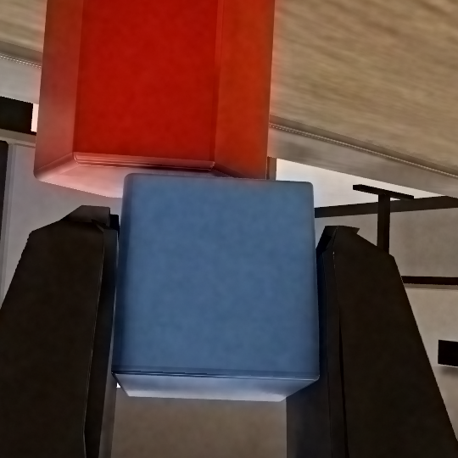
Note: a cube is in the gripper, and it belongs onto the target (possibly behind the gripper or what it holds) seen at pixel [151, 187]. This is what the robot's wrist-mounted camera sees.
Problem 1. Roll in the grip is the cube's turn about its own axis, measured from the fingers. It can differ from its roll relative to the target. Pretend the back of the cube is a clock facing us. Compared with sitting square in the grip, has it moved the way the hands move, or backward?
It has moved backward, 2.5°.

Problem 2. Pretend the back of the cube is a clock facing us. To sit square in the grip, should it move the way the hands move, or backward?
It should move the way the hands move, 2.5°.

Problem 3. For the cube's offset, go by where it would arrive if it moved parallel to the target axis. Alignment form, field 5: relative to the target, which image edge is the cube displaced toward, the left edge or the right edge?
Right edge

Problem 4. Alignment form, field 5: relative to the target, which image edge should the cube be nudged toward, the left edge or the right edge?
Left edge

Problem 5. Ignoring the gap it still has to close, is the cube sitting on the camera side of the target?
Yes

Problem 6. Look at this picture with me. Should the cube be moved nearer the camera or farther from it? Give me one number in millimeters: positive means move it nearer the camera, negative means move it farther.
-8.2 mm

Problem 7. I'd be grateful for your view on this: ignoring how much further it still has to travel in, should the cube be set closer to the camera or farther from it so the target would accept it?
farther

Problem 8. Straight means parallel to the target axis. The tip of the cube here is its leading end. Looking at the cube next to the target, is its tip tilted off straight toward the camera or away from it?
Its tip is tilted off away from the camera.

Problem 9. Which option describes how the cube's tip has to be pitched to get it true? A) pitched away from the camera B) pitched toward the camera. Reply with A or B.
B

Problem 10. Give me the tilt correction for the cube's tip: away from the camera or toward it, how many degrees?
Toward the camera, 15.8°
